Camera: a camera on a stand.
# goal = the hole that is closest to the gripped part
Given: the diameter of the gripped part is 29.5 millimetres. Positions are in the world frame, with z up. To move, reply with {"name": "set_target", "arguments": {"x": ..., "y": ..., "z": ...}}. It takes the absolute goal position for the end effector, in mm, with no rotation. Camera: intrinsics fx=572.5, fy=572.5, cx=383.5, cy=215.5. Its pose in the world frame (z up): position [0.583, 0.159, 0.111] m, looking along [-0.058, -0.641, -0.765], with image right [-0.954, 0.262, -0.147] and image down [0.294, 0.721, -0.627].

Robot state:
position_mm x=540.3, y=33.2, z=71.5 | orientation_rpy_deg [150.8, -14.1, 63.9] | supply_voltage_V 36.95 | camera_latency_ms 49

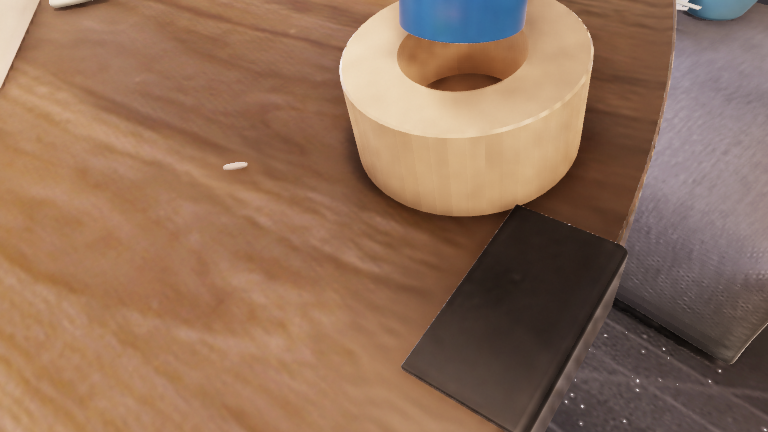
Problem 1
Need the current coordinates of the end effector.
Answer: x=540.3, y=33.2, z=71.5
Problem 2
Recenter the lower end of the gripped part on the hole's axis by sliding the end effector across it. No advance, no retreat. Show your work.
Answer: Now at x=540.3, y=33.2, z=71.5
Move by x=0.7, y=1.5, z=0.0
x: 540.3 + 0.7 = 541.0
y: 33.2 + 1.5 = 34.7
z: 71.5 + 0.0 = 71.5
Final answer: {"name": "set_target", "arguments": {"x": 541.0, "y": 34.7, "z": 71.5}}
